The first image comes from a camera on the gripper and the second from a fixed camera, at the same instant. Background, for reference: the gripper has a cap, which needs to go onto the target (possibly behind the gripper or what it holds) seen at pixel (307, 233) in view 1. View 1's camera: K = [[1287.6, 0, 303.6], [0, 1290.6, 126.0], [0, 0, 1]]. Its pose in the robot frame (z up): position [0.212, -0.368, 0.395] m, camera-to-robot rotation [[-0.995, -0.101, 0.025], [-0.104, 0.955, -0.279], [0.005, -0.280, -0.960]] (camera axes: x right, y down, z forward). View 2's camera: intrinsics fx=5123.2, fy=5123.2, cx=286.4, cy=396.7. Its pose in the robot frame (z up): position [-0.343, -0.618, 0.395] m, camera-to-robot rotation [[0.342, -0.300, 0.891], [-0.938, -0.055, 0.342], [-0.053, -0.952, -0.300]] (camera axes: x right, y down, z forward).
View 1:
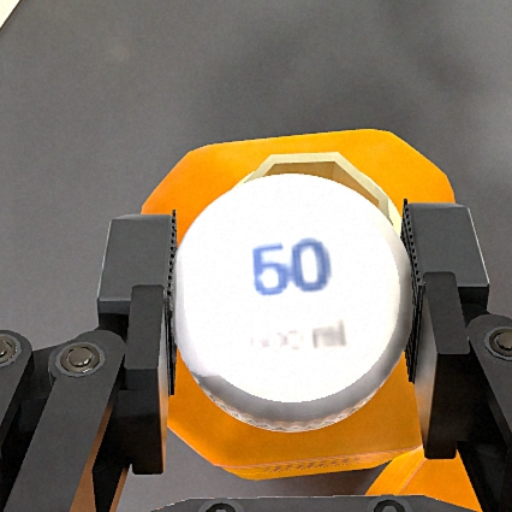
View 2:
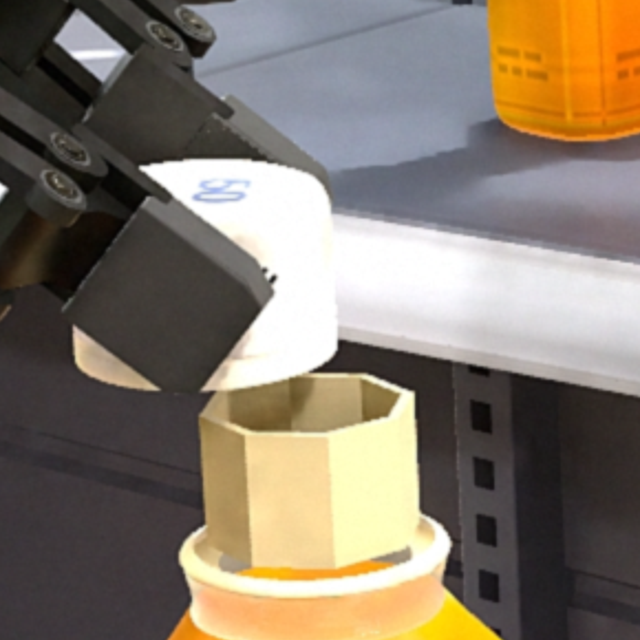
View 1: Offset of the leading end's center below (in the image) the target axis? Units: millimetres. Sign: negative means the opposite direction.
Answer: 13.1

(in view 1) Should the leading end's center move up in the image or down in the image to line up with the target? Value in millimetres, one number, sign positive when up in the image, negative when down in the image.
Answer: 13.1

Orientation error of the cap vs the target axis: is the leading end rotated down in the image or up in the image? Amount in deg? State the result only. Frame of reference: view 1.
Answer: 0°
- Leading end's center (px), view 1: (290, 315)
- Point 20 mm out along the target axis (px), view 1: (309, 203)
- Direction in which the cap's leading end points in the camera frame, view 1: [-0.02, 0.29, 0.96]
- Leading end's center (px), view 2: (206, 352)
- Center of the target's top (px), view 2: (307, 404)
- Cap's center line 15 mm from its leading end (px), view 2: (199, 235)
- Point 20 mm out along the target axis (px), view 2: (298, 246)
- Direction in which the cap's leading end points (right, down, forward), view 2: [0.05, 0.95, 0.31]
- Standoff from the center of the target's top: 5.6 mm
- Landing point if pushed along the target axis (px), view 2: (209, 395)
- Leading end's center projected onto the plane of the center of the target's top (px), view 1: (290, 320)
